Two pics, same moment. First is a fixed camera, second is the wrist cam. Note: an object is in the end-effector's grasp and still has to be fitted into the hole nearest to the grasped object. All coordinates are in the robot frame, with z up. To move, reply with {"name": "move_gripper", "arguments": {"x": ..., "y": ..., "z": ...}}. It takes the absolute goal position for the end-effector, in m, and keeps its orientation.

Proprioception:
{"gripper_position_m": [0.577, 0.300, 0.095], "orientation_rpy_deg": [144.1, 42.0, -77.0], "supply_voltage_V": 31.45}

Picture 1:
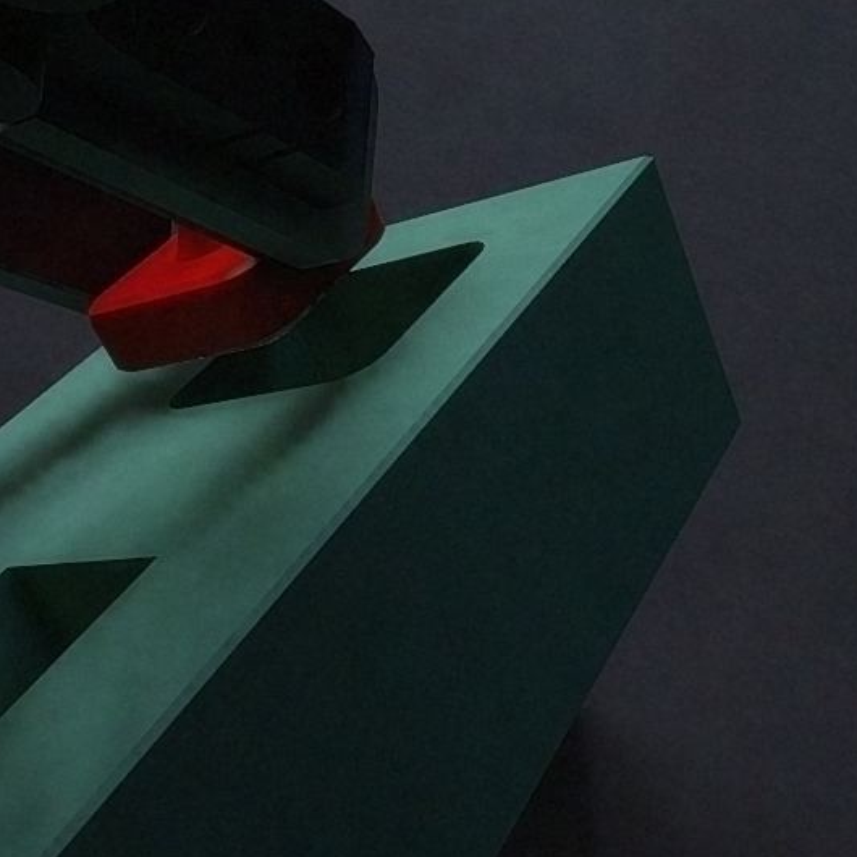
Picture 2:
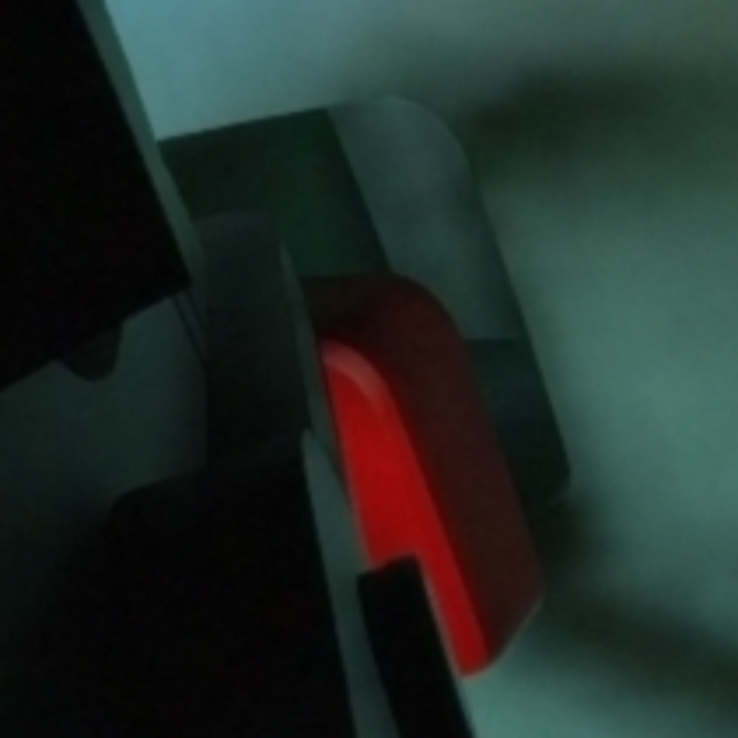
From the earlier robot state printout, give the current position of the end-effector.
[0.577, 0.300, 0.095]
